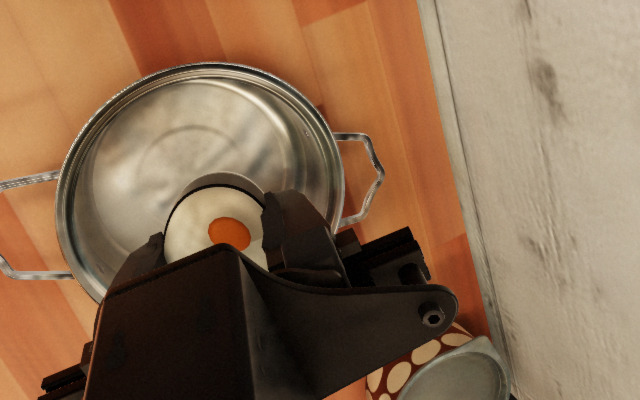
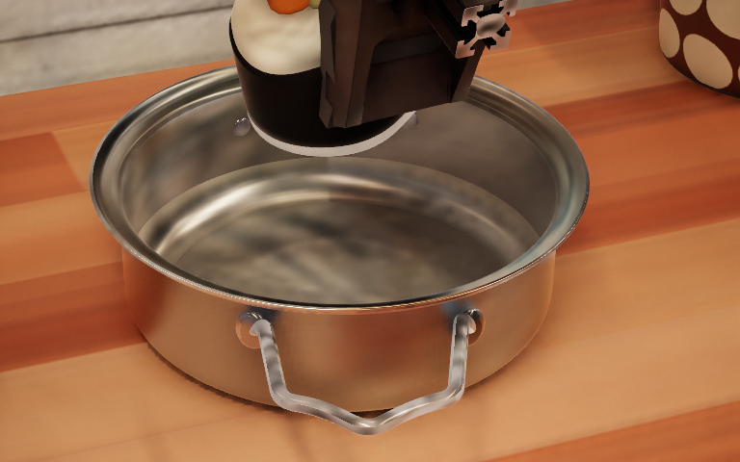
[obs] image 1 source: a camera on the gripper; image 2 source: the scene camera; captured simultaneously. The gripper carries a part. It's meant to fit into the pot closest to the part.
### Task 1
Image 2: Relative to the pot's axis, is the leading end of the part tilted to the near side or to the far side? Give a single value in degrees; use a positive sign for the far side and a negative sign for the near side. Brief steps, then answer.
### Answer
If it were straight, the part would be seen about 61° from end-on
It's seen about 45° from end-on
Its tail end leans 61 - 45 = 16° to the near side, so its leading end points to the far side
=> +16
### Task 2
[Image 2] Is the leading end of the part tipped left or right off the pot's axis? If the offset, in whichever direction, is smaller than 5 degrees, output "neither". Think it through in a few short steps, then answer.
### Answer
Leading end at [343, 92]
10 mm back along its center line: [336, 56]
If it were straight, that would be at [343, 47]
The difference has a component of 7.0 px left
At about 5.22 px/mm, that's 7.0 / 5.22 = 1.3 mm
Its tail end leans asin(1.3 / 10) = 7° that way, so its leading end points right
=> Right
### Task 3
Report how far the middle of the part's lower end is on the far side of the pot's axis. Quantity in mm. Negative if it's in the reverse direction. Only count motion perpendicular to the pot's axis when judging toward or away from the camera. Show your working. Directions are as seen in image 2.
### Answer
Image 2: leading end at [343, 92], pot at [339, 169]
Image 1: leading end at [227, 228], pot at [211, 208]
Let g be the gap along the axis, d the offset away from image 2's camera, and s the offset to the right in image 2
s ≈ 0.6 mm
In image 2 it looks 14.9 mm out along the axis: 0.86 g + 0.51 d = 14.9
In image 1 it looks 1.0 mm across the axis (right is positive): 0.87 d - 0.5 s = 1.0
Solving: g = 16.4 mm, d = 1.5 mm
=> +1.5
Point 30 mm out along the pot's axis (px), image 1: [234, 245]
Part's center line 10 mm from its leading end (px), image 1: [226, 237]
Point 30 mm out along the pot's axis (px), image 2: [341, 34]
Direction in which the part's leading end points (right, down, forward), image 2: [0.12, 0.65, 0.75]
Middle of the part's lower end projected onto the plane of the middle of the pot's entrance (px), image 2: [342, 165]
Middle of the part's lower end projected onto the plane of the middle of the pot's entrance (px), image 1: [215, 209]
